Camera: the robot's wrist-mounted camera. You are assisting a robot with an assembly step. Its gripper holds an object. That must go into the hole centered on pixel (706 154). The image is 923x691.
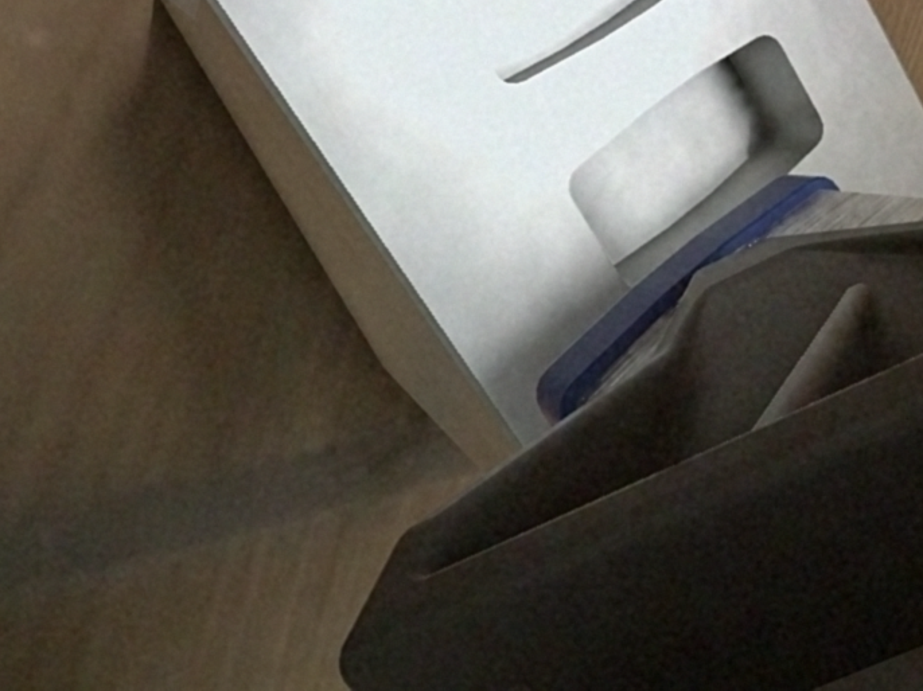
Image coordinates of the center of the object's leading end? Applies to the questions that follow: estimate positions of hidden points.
(705, 330)
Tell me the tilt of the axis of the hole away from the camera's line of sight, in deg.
29°
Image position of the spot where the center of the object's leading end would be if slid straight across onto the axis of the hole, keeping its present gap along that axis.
(795, 155)
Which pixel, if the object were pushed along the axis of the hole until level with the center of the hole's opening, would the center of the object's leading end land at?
(624, 303)
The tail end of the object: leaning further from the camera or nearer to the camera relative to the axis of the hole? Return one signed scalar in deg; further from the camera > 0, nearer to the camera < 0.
-1
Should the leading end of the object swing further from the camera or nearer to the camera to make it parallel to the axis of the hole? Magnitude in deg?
nearer, 1°
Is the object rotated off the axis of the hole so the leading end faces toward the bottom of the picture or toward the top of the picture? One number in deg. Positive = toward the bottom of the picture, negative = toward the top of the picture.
-1
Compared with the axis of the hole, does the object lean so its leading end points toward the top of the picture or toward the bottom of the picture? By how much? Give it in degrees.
up, 1°
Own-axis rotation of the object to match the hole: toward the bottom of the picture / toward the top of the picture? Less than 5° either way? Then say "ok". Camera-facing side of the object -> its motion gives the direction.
ok
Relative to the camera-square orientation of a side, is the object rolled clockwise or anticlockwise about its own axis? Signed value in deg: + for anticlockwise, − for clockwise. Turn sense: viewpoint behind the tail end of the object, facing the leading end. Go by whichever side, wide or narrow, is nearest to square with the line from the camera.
-33
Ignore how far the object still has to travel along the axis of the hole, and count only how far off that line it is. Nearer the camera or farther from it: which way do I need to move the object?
Farther from it.
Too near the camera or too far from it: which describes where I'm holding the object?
Too near the camera.
